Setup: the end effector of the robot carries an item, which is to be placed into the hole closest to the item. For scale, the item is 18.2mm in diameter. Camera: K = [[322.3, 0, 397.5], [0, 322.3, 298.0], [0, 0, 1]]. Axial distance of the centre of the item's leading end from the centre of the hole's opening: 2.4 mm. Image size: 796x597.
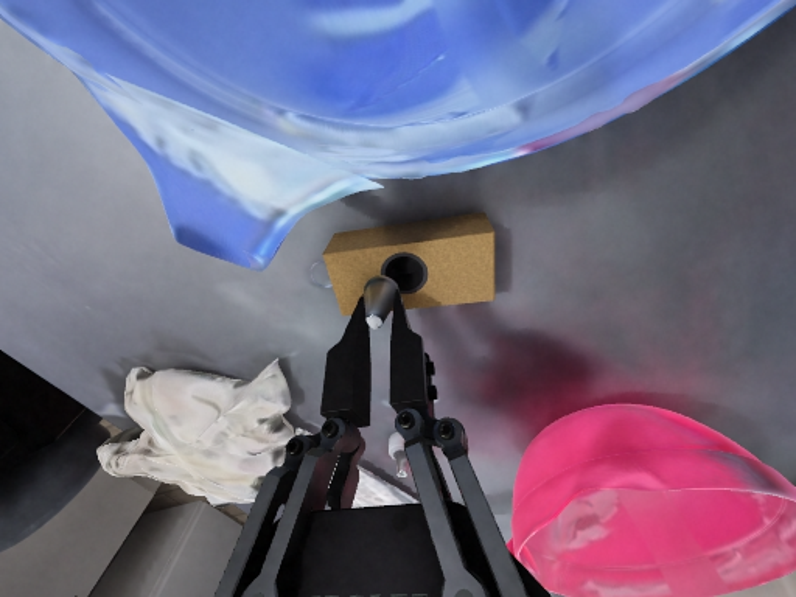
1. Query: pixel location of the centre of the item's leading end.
[381, 291]
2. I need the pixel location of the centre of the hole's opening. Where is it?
[404, 274]
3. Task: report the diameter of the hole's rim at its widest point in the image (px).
39 px
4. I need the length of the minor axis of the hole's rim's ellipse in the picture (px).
34 px
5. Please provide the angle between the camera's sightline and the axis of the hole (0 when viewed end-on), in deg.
29°
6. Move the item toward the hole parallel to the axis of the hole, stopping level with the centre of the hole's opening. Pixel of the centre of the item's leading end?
[382, 289]
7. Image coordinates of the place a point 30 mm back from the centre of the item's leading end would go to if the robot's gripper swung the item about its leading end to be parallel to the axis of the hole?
[374, 328]
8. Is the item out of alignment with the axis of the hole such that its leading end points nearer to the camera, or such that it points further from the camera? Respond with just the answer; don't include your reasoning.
Further
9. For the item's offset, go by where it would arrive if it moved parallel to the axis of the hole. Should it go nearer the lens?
Yes
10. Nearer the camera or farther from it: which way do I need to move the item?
Nearer the camera.
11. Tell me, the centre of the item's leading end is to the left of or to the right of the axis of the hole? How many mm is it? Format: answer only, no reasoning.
Left, 10.0 mm
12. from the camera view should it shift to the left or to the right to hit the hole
to the right
